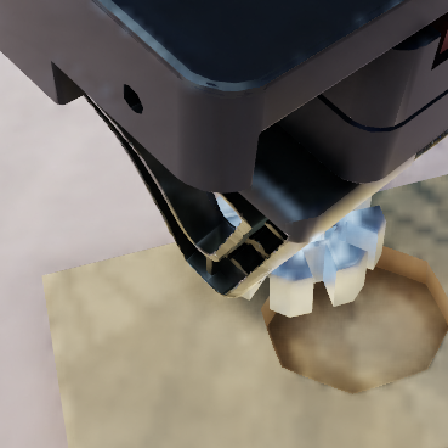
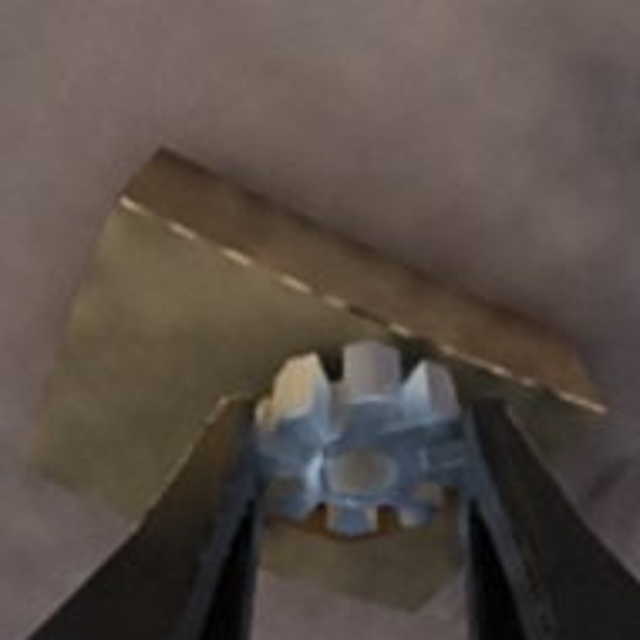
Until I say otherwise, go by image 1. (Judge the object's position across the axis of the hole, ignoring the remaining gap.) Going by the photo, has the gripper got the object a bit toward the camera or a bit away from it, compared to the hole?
A bit away from the camera, 13 mm.
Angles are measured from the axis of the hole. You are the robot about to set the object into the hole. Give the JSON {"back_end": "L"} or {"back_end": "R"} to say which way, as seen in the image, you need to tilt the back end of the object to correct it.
{"back_end": "L"}
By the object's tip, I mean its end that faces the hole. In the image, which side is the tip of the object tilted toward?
Left
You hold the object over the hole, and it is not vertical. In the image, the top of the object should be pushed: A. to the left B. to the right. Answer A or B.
A
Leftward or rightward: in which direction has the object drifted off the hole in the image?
Leftward
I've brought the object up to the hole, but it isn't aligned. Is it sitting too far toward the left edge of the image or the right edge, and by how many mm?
The left edge, 11 mm
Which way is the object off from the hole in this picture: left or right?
left
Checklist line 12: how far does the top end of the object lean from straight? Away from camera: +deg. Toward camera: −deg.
-5°
